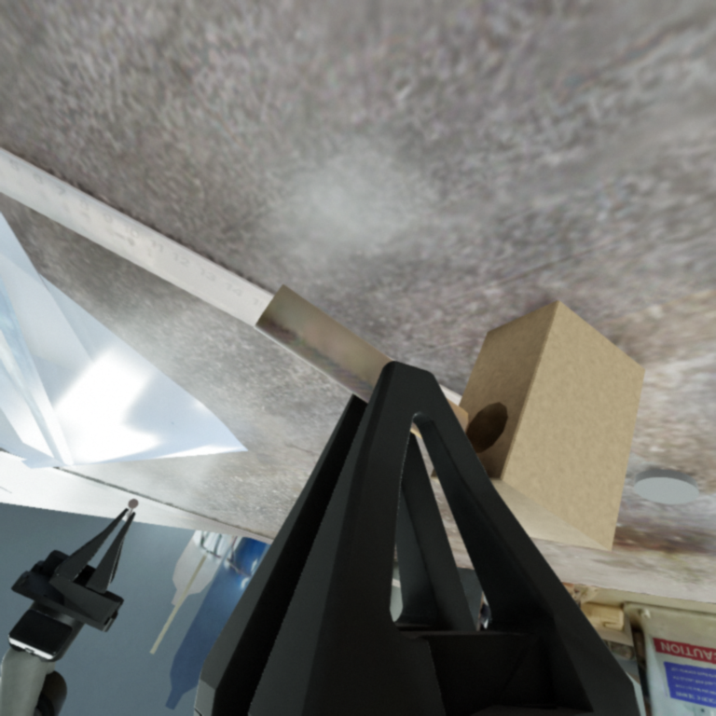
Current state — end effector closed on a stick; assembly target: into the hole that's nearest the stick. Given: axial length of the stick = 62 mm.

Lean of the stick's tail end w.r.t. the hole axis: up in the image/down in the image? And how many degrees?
0°

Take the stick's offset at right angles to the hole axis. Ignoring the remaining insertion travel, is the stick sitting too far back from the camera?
Yes.

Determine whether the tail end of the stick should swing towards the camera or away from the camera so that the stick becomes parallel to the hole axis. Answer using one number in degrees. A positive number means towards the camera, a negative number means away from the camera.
0

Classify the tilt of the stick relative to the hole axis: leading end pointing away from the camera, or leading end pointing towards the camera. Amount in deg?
0°

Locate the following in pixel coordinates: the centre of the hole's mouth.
(485, 427)

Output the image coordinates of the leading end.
(451, 430)

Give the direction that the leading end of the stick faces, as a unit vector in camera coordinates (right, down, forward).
[0.81, 0.55, 0.21]

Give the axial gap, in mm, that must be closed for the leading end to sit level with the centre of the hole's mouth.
5 mm

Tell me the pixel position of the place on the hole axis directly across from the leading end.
(471, 418)

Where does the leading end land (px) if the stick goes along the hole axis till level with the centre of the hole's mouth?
(464, 438)
